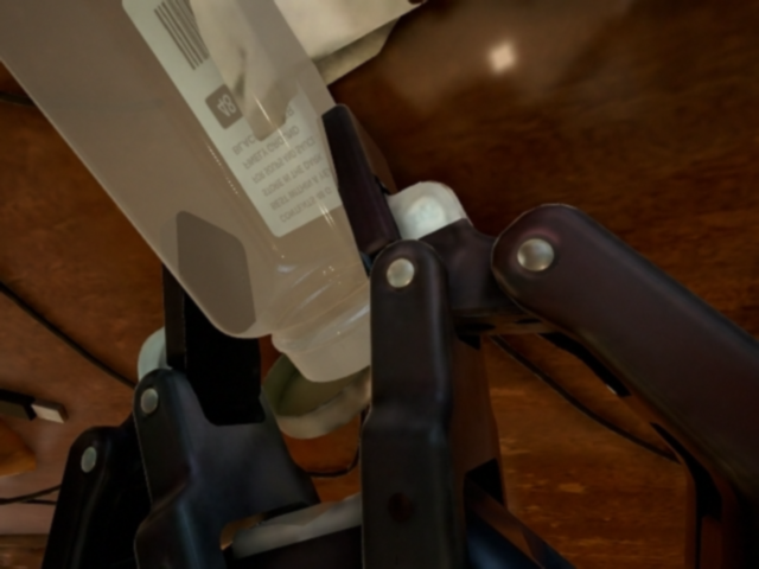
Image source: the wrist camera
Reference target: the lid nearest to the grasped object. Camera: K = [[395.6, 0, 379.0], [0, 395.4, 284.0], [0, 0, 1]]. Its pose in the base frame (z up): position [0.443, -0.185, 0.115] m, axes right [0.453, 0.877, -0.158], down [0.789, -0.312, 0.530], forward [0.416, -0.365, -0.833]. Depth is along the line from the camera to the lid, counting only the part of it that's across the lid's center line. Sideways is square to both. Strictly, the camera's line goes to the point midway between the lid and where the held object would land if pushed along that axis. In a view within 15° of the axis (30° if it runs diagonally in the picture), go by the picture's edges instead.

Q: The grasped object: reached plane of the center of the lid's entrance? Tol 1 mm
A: No
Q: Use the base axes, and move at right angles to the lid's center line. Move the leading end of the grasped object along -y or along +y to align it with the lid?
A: -y
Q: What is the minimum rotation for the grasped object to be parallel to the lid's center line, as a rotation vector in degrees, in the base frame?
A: [0, 4, -2]
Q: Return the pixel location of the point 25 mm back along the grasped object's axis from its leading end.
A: (309, 258)
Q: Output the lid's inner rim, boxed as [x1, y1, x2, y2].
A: [262, 319, 374, 414]
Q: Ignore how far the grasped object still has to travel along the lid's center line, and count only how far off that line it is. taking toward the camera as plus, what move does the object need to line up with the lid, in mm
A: -21.8 mm
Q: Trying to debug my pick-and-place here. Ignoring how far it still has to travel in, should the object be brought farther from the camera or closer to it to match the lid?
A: Farther
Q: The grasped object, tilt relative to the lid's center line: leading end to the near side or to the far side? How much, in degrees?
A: 5° to the near side
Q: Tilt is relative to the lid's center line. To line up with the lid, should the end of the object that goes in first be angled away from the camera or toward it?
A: away
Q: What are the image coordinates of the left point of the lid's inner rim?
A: (262, 401)
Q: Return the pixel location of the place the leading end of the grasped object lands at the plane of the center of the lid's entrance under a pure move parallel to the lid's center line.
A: (378, 364)
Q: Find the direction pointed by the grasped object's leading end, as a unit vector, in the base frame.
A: [1.00, 0.04, 0.07]
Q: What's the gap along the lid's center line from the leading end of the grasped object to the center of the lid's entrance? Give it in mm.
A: 12.2 mm
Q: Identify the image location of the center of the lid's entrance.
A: (317, 362)
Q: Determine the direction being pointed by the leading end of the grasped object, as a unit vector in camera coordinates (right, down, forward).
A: [0.47, 0.81, 0.35]
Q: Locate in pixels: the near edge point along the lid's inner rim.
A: (336, 394)
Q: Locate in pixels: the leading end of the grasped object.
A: (358, 334)
